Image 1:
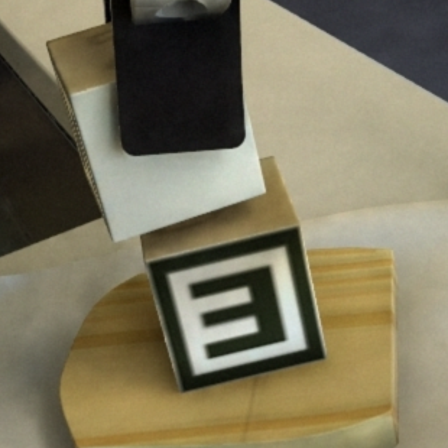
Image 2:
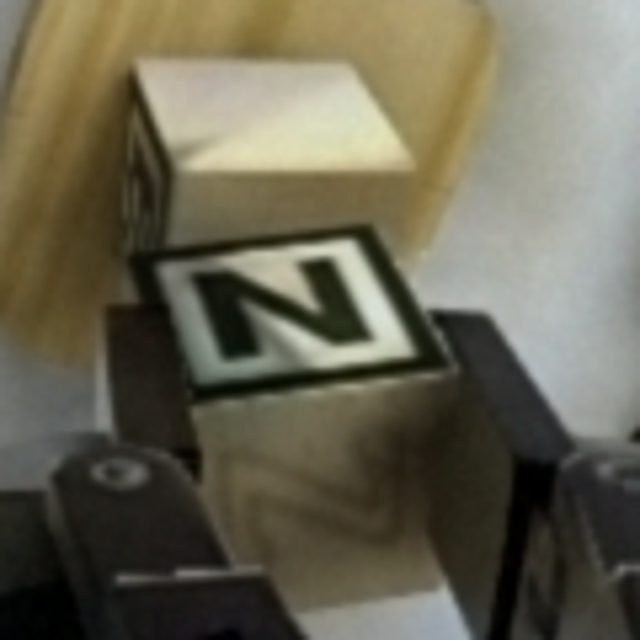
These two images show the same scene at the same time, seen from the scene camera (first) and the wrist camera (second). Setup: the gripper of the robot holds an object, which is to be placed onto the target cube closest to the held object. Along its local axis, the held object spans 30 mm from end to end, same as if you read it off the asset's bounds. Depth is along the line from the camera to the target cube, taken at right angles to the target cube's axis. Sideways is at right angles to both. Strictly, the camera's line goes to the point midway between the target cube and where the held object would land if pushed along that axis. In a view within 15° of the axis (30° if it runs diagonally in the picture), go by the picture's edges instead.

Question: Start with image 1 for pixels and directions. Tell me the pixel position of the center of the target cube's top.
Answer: (212, 204)

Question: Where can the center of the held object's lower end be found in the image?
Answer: (172, 186)

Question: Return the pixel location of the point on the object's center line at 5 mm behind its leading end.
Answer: (166, 163)

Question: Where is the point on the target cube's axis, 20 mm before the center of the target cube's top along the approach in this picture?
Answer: (189, 111)

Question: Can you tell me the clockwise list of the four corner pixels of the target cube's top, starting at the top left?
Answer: (132, 188), (274, 153), (301, 223), (142, 262)

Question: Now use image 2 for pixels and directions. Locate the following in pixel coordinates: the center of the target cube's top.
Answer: (281, 278)

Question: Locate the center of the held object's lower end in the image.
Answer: (251, 343)

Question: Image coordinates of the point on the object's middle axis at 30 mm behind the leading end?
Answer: (310, 507)

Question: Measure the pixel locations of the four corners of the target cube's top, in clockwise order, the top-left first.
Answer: (167, 165), (420, 168), (381, 380), (147, 384)

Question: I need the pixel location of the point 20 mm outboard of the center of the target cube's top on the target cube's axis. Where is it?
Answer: (322, 375)

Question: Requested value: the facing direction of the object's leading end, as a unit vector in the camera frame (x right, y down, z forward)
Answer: [-0.09, -0.61, 0.79]

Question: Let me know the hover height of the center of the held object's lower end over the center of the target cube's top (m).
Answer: 0.0040 m

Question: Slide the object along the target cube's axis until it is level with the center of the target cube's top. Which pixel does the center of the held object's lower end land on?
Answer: (244, 325)

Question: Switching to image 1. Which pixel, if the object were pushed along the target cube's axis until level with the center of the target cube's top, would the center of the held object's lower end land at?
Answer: (177, 203)

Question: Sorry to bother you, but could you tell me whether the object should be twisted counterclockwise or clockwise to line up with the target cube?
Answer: Clockwise

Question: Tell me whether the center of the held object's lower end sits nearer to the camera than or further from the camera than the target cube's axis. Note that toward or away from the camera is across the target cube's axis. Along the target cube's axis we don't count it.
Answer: further

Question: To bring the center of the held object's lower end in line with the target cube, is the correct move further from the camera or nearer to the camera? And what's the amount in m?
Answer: nearer, 0.0038 m

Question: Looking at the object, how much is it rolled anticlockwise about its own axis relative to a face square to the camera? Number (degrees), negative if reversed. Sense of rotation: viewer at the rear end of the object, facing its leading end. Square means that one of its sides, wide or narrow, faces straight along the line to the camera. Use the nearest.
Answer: 6

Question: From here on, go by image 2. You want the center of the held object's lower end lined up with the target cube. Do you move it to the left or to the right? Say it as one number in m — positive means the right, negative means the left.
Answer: 0.0061
